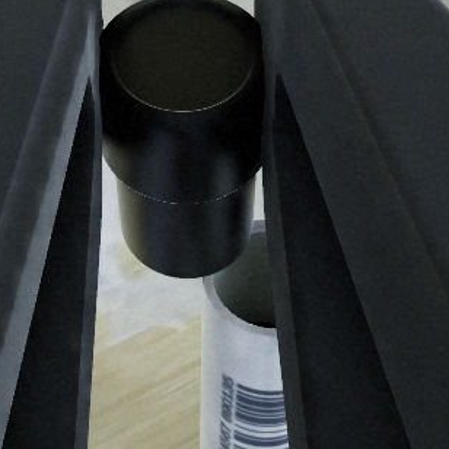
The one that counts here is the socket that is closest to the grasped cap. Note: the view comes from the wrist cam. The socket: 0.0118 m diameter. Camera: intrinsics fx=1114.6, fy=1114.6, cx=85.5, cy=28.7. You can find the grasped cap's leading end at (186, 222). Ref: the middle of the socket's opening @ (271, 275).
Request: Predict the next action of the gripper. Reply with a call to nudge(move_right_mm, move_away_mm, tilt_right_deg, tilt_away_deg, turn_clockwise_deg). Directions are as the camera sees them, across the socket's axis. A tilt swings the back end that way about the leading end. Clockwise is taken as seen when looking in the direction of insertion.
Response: nudge(8.3, 6.1, 0, 4, 0)

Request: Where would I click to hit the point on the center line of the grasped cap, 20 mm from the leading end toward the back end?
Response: (183, 86)

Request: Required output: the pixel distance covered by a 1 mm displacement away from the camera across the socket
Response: 8.4

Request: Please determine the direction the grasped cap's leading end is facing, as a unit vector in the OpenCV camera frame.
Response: [0.08, 0.65, 0.76]

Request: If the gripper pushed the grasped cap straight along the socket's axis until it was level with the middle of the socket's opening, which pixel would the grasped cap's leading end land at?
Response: (186, 320)
